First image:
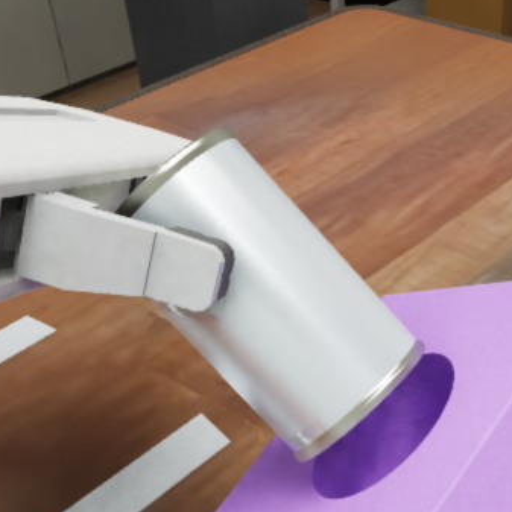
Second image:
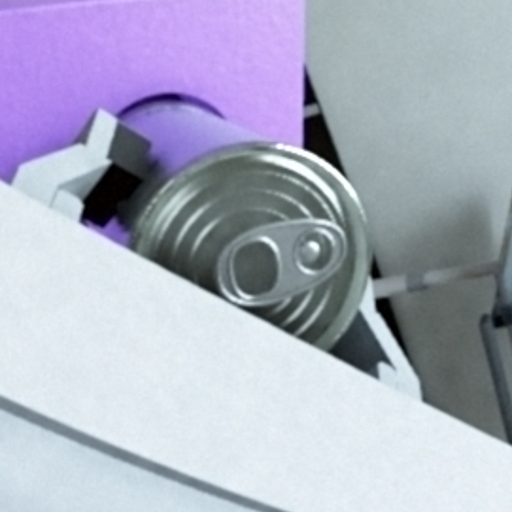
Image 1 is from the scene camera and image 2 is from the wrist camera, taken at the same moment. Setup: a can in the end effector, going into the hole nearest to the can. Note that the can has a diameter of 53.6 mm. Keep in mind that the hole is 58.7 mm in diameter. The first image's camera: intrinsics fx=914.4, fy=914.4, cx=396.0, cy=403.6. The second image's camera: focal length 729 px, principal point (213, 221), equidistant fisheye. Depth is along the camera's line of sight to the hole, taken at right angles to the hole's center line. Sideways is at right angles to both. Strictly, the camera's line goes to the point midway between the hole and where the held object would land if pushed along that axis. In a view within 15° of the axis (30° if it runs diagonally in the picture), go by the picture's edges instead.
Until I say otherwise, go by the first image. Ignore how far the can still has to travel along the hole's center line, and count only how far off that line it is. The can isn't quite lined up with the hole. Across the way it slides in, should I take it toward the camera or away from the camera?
toward
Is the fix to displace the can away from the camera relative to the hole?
No
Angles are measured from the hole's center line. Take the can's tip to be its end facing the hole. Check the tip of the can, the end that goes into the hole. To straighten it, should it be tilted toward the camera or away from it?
Away from it
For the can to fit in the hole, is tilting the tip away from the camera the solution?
Yes
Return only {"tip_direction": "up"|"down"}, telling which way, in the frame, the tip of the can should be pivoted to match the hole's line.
{"tip_direction": "up"}
